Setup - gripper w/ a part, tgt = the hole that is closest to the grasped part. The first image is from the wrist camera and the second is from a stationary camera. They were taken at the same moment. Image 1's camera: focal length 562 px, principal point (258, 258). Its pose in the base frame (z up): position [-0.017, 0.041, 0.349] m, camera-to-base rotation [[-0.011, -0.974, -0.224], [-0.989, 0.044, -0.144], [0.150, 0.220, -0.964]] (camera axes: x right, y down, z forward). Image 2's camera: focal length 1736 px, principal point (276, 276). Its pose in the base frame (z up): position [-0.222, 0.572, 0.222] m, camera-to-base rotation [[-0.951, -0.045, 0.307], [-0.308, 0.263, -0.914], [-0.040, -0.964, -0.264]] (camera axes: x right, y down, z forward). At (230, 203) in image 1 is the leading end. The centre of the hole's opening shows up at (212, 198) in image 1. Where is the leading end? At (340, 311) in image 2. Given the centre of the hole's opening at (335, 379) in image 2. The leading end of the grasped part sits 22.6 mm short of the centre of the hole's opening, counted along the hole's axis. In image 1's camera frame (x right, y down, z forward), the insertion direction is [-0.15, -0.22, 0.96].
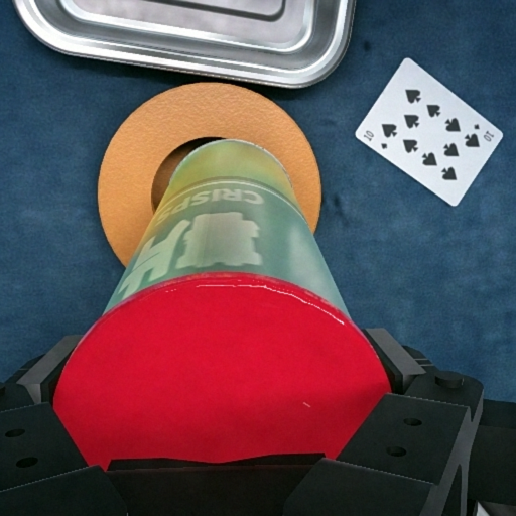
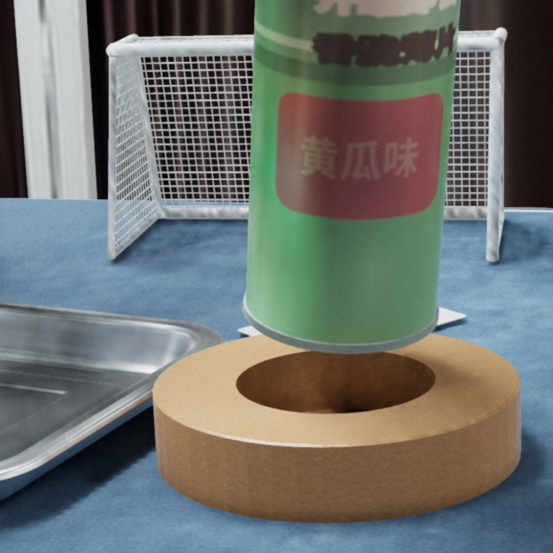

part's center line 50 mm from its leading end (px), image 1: (230, 230)
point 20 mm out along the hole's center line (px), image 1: (215, 203)
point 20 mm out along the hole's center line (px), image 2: (333, 325)
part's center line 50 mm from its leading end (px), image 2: (347, 177)
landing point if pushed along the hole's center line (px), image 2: (342, 372)
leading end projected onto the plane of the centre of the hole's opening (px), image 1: (226, 198)
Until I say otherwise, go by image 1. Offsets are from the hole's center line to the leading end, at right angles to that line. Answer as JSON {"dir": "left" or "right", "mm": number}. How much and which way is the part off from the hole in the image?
{"dir": "right", "mm": 8}
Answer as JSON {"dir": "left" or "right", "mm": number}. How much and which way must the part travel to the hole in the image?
{"dir": "left", "mm": 8}
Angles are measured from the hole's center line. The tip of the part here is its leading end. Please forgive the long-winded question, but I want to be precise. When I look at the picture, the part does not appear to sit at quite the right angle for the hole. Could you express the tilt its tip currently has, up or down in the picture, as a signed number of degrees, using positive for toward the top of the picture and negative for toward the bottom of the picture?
+7°
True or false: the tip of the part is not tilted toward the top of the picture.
False
